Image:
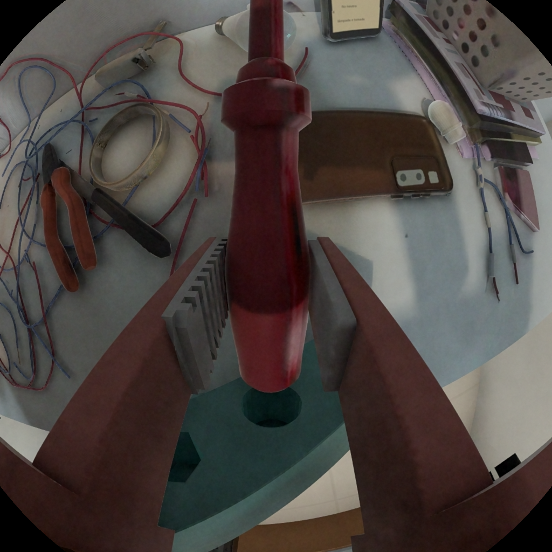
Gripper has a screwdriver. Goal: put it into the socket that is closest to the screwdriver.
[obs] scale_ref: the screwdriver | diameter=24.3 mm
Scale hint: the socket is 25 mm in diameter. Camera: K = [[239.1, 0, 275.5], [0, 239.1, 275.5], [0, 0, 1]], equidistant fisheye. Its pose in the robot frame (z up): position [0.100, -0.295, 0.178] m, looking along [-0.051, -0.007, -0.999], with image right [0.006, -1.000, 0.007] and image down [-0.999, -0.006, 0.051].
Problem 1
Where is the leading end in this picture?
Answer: (270, 375)
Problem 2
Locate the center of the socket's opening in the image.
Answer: (271, 403)
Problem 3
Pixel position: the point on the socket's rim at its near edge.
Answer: (271, 427)
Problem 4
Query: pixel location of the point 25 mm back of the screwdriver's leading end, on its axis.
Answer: (269, 323)
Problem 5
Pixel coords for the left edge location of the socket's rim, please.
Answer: (240, 403)
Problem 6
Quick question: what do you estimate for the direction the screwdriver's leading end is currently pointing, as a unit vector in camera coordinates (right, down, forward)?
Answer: [0.00, 0.91, 0.41]
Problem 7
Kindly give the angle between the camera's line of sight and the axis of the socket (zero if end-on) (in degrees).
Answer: 41
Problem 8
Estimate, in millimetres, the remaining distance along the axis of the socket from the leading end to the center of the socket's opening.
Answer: 14.5 mm
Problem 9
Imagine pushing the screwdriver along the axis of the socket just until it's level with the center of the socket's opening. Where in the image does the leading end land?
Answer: (270, 400)
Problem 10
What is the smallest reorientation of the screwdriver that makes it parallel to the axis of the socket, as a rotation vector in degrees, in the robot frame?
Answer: [0, 5, -1]
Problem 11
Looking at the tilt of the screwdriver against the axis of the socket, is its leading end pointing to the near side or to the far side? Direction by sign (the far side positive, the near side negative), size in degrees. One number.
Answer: +5
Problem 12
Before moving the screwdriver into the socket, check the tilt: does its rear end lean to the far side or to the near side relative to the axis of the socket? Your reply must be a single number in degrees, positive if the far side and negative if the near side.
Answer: -5
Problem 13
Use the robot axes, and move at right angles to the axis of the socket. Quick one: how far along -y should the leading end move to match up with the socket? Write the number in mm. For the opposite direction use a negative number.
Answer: +0.4
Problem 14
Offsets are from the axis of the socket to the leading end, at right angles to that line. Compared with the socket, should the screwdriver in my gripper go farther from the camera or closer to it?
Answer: It should go closer to the camera.
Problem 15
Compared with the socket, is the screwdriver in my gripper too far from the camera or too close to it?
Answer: It's too far from the camera.
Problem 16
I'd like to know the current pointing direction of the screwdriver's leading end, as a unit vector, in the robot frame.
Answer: [-0.93, -0.01, -0.36]
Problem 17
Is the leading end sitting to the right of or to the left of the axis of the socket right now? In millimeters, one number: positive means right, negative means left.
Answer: -0.4
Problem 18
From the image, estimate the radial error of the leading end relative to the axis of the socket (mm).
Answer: 1.9
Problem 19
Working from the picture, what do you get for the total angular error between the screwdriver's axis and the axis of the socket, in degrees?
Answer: 5
